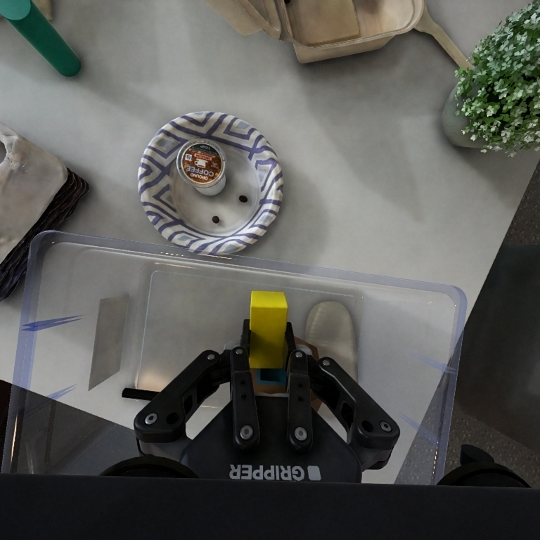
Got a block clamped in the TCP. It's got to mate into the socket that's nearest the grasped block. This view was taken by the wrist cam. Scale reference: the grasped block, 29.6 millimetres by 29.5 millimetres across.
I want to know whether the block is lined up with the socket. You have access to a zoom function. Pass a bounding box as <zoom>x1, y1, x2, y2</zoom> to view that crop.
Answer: <zoom>190, 310, 320, 440</zoom>
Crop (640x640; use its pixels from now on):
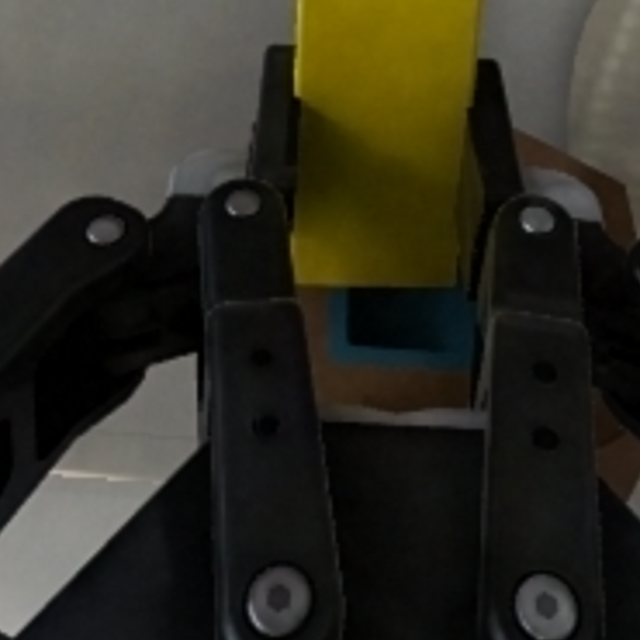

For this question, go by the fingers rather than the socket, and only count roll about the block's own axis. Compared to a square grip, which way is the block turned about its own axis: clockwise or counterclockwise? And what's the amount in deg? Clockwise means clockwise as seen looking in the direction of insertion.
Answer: Counterclockwise, 0.5°

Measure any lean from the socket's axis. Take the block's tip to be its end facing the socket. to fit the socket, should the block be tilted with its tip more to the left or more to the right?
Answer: left

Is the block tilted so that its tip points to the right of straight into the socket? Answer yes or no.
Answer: yes

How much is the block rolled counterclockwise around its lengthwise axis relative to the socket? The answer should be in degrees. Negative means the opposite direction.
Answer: 0.3

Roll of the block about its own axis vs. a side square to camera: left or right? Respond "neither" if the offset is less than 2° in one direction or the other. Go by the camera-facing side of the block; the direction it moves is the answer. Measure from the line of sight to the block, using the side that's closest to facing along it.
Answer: Right

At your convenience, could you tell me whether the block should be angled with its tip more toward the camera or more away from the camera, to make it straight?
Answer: Away
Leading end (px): [369, 231]
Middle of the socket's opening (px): [438, 266]
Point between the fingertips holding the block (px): [377, 93]
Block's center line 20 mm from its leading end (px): [375, 141]
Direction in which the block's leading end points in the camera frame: [-0.06, 0.94, 0.33]
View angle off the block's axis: 50.2°
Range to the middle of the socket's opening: 23.7 cm
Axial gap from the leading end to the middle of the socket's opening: 8 mm
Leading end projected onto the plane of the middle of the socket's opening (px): [364, 257]
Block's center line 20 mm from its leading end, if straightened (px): [384, 160]
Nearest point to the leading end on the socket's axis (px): [445, 241]
